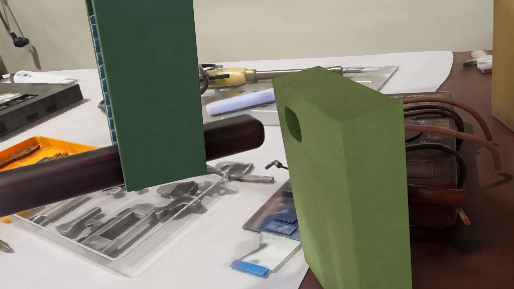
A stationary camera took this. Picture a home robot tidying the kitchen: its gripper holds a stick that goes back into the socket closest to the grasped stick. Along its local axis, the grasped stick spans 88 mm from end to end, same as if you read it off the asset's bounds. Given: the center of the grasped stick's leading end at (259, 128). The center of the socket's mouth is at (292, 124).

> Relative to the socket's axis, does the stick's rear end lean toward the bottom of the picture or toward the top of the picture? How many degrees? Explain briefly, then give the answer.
Leading end at (259, 128)
50 mm back along its center line: (112, 165)
If it were straight, that would be at (115, 172)
The difference has a component of 7.2 px toward the top of the picture
At about 3.18 px/mm, that's 7.2 / 3.18 = 2.3 mm
Its rear end leans asin(2.3 / 50) = 3° that way, so its leading end points toward the bottom of the picture
Answer: up, 3°
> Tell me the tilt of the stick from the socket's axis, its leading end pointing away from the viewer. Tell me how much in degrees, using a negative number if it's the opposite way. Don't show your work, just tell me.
+9
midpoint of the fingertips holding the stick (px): (158, 164)
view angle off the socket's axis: 73°
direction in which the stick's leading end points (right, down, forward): [0.90, -0.24, 0.36]
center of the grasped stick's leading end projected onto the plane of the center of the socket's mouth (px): (290, 119)
